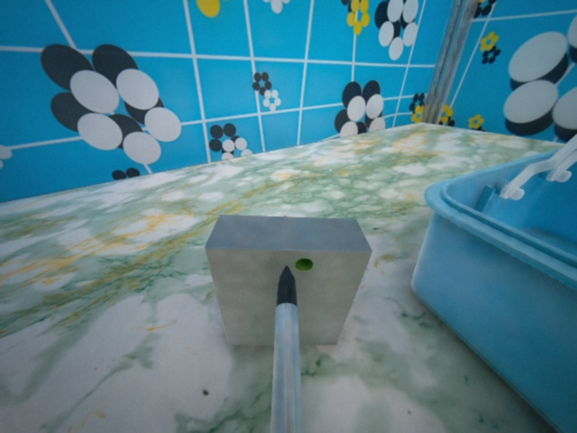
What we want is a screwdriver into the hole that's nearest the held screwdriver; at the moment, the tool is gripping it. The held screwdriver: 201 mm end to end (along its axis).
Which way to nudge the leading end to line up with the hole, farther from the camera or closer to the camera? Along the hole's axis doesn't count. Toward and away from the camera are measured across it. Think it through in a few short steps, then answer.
Leading end at [286, 266], hole at [304, 264]
Gap along the axis ≈ 6.1 mm
Pushed straight in, it lands at [286, 253]
Its miss has a component of 12.4 px closer to the camera
Scale that way ≈ 1.92 px/mm
Offset = 12.4 / 1.92 = 6.5 mm
So: Farther
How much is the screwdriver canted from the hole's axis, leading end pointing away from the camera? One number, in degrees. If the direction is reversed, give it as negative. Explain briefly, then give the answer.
If it were straight, the screwdriver would be seen about 48° from end-on
It's seen about 49° from end-on
Its tail end leans 49 - 48 = 1° farther from the camera, so its leading end points closer to the camera
So: -1
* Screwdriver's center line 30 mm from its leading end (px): [286, 374]
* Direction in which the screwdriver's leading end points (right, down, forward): [-0.01, -0.58, 0.82]
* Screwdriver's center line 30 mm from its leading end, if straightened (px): [287, 373]
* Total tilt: 1 degree
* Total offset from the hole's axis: 9.0 mm
